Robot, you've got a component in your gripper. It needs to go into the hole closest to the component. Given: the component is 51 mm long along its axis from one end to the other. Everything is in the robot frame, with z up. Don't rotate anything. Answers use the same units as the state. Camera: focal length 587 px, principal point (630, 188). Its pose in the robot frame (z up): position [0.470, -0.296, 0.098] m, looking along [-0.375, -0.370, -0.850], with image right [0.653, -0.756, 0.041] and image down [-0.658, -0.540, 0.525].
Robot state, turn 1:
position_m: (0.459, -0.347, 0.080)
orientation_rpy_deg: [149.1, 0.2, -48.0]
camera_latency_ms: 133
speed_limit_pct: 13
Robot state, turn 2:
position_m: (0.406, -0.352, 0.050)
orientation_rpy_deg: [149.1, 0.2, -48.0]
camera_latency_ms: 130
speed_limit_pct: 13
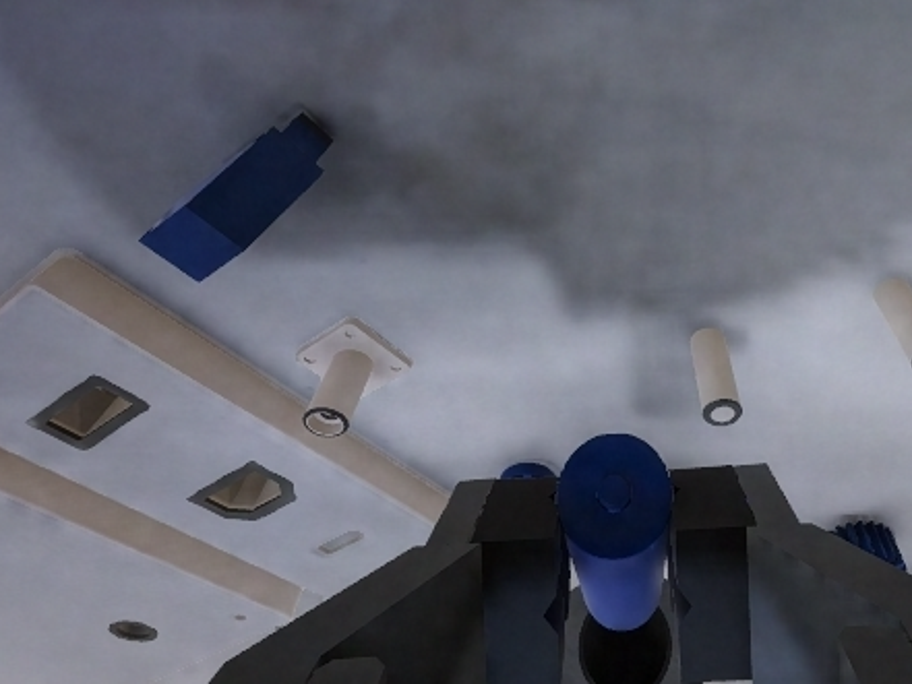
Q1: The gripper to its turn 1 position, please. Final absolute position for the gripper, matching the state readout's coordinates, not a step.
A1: (0.459, -0.347, 0.080)

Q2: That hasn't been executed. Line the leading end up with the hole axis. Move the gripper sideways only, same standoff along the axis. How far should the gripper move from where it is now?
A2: (0.000, 0.000, 0.004)
